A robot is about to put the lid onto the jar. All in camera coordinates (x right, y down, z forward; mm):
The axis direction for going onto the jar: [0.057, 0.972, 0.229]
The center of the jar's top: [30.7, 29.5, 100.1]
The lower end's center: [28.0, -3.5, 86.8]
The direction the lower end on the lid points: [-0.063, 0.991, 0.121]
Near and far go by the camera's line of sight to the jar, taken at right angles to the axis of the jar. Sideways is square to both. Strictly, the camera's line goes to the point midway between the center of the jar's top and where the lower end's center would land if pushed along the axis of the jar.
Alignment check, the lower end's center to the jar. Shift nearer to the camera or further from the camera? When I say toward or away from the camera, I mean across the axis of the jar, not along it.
Further

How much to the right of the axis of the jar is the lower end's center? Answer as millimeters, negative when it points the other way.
1

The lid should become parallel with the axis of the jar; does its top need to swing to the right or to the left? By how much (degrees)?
Left, 5°

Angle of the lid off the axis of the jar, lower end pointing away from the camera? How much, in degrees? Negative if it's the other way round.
-8
